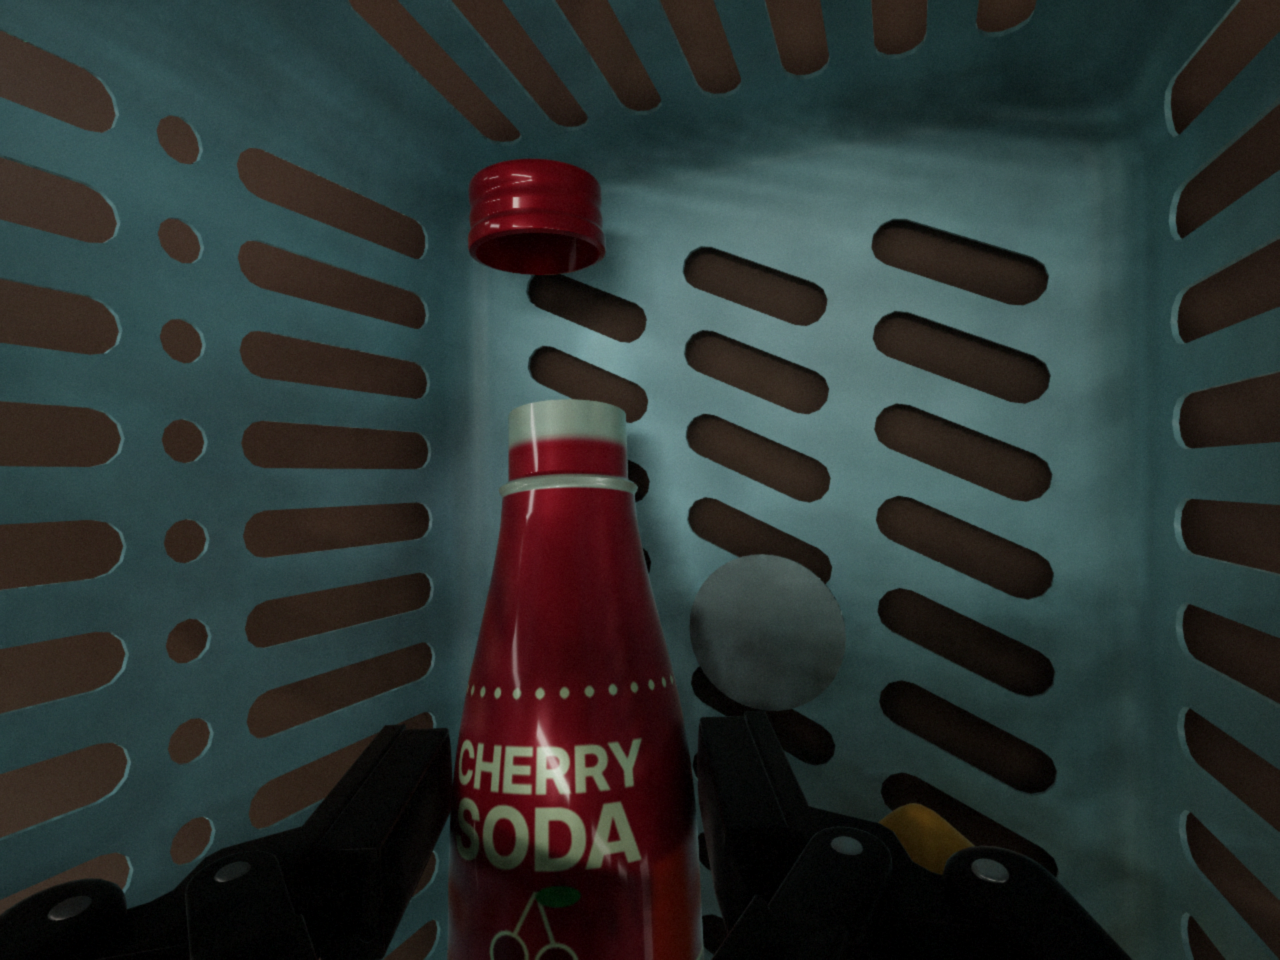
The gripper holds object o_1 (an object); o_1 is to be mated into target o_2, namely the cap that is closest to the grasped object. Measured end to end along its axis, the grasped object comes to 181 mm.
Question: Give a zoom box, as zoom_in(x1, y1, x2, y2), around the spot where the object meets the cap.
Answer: zoom_in(100, 180, 880, 960)
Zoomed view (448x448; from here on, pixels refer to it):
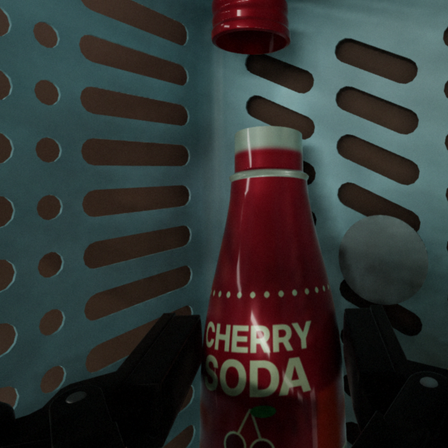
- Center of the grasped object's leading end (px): [268, 136]
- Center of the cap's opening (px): [251, 43]
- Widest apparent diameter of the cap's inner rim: 71 px
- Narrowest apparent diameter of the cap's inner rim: 24 px
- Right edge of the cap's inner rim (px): [287, 43]
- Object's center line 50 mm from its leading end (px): [270, 255]
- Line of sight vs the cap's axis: 71°
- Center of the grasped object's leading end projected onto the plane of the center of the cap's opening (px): [264, 46]
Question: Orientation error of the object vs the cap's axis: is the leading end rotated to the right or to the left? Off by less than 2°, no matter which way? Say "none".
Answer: none
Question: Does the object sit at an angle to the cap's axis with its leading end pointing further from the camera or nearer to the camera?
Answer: Further
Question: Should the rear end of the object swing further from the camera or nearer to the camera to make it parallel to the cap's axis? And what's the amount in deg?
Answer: Further, 10°
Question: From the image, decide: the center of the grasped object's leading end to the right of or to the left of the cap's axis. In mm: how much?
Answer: Right, 5.5 mm
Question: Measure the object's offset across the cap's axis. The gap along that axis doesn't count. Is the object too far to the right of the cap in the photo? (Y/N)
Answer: Y
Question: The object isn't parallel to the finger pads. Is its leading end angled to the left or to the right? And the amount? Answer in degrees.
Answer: 0°
